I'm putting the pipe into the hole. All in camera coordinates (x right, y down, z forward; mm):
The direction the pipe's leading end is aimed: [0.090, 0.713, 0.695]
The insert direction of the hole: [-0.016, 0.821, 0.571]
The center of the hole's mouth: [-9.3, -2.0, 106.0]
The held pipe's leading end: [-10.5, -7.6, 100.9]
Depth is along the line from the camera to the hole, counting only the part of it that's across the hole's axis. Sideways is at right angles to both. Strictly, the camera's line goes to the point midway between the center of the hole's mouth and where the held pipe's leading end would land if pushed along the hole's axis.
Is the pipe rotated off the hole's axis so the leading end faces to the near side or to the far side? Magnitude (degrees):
8.8 degrees to the far side
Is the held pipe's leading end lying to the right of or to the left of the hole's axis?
left
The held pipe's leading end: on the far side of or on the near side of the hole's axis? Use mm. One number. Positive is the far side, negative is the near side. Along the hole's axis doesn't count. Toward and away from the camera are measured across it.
-0.8
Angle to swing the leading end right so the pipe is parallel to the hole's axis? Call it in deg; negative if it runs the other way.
-7.0
